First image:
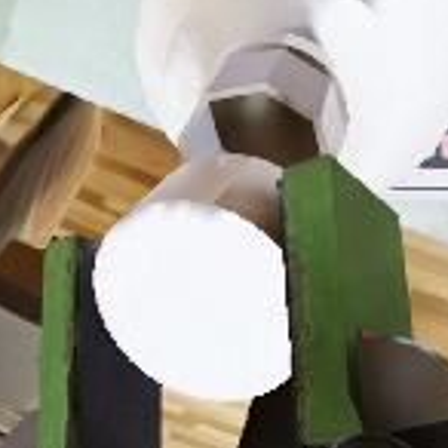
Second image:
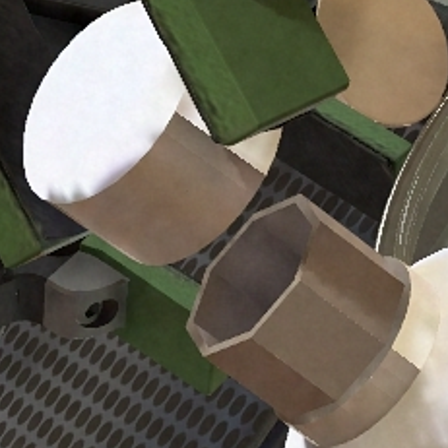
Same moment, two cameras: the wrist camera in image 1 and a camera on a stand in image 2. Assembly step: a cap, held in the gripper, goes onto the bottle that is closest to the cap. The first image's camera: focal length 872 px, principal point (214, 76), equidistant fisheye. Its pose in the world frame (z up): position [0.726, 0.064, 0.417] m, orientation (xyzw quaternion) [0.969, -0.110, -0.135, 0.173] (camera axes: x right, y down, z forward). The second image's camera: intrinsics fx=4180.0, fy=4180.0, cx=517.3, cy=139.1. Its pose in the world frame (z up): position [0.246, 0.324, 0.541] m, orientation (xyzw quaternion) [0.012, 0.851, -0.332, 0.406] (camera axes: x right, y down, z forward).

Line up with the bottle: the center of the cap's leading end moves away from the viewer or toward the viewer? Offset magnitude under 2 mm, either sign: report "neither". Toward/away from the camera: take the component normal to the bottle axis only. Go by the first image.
Toward
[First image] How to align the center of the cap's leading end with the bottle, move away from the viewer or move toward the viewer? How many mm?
8.3 mm toward
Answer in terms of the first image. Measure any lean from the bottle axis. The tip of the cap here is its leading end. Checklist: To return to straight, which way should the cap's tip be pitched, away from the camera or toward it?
The tip should be pitched 2° toward the camera.
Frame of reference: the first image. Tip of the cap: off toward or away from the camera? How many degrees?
Away, 2°
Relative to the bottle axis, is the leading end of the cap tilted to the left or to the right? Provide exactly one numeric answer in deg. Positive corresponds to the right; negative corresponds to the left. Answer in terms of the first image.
+9
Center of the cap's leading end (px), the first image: (240, 249)
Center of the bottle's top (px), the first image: (254, 157)
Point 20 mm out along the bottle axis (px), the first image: (229, 216)
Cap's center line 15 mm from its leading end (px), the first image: (206, 295)
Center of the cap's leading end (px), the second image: (198, 163)
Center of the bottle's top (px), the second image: (251, 274)
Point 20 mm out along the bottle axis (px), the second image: (147, 197)
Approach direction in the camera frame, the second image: [0.70, 0.56, 0.45]
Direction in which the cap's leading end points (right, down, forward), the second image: [0.64, 0.49, 0.59]
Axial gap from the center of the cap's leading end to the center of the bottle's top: 15.2 mm
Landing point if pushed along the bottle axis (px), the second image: (275, 222)
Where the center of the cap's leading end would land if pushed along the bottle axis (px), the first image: (257, 203)
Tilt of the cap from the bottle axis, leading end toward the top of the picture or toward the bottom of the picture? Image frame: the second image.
Up
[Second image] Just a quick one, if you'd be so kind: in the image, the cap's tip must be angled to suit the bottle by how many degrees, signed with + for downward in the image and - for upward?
+2°
